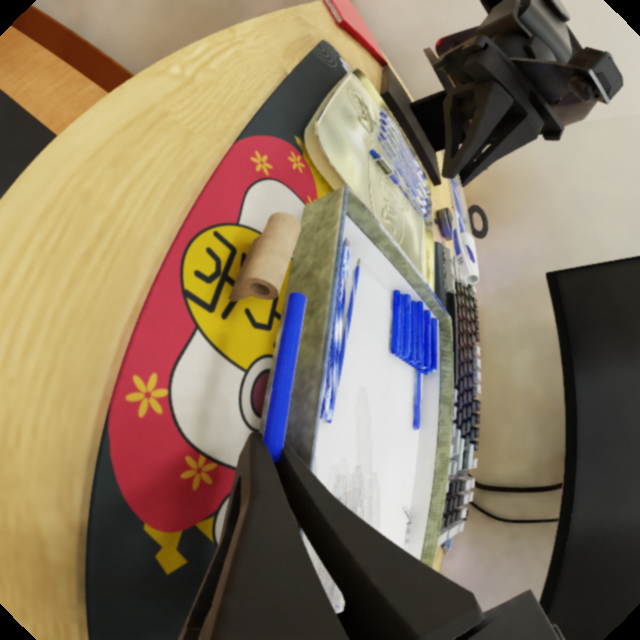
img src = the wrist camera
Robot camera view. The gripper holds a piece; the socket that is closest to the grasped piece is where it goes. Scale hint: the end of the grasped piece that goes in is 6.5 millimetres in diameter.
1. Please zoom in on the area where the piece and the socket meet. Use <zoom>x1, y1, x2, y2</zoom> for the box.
<zoom>200, 230, 370, 400</zoom>
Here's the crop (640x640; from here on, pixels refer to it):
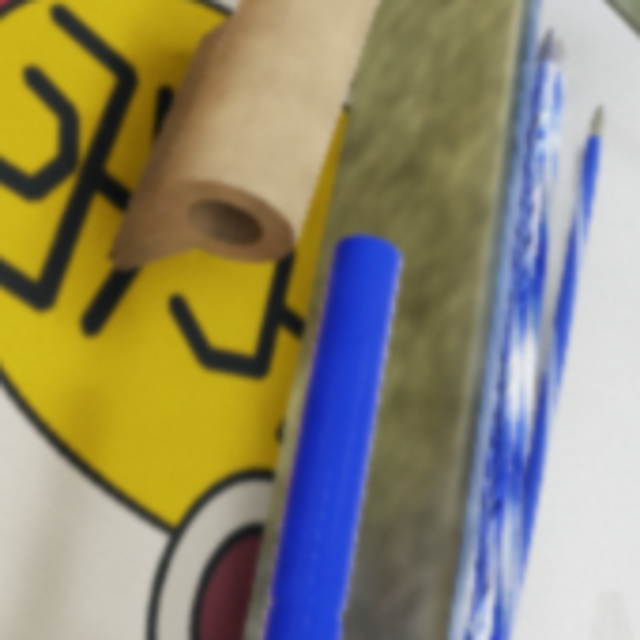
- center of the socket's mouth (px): (224, 223)
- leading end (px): (368, 250)
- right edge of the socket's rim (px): (263, 235)
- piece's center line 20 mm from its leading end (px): (331, 453)
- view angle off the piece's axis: 63°
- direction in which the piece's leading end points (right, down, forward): [0.13, -0.91, 0.39]
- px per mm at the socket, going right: 9.9
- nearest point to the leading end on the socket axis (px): (217, 242)
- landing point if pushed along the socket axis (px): (373, 230)
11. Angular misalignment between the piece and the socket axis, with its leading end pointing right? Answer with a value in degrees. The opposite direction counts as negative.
-5
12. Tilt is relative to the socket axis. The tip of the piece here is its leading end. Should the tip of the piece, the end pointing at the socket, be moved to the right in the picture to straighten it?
Yes
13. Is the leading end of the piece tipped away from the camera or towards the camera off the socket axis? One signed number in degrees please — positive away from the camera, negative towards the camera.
-3
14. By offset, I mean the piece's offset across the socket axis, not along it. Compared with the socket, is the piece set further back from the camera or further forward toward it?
Further forward
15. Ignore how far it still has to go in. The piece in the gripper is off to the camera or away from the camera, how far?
To the camera, 7.6 mm.
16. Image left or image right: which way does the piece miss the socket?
Image right
